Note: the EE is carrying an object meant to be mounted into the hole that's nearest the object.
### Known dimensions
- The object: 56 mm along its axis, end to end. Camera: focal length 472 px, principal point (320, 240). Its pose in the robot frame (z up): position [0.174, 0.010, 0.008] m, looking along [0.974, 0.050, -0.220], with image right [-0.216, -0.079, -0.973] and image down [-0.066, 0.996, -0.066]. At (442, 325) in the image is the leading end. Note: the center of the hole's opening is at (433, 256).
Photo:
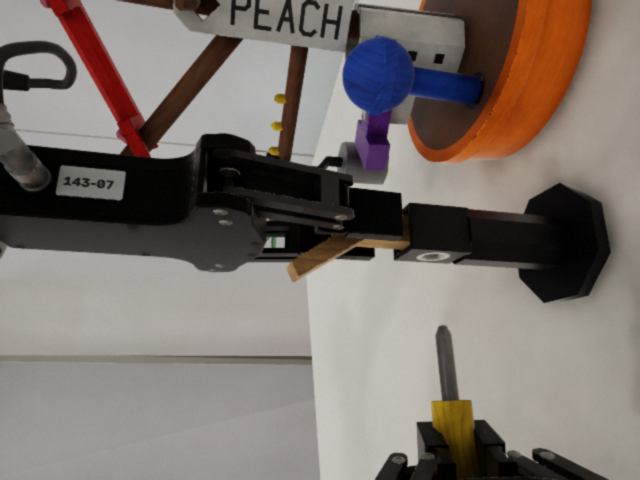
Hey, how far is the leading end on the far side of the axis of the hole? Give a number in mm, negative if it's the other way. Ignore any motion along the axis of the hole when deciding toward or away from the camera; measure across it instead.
-6

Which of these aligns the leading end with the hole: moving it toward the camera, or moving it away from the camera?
Away

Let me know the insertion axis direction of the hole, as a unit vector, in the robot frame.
[0.35, -0.94, 0.00]

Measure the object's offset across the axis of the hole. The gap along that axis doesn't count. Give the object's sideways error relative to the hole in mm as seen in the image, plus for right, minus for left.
+2 mm

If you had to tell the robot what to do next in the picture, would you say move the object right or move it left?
I'd say move it left.

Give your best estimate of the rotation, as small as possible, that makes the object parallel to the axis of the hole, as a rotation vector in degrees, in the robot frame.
[2, 1, -1]

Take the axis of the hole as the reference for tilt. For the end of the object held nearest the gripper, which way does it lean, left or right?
right

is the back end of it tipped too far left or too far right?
right

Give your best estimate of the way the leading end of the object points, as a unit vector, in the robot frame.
[0.36, -0.93, 0.03]
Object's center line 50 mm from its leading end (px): (457, 463)
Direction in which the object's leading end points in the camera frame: [-0.03, -0.95, 0.30]
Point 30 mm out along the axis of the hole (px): (438, 327)
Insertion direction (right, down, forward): [0.00, -0.96, 0.29]
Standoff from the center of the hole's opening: 30 mm
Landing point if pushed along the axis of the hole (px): (437, 253)
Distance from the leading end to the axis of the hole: 6 mm
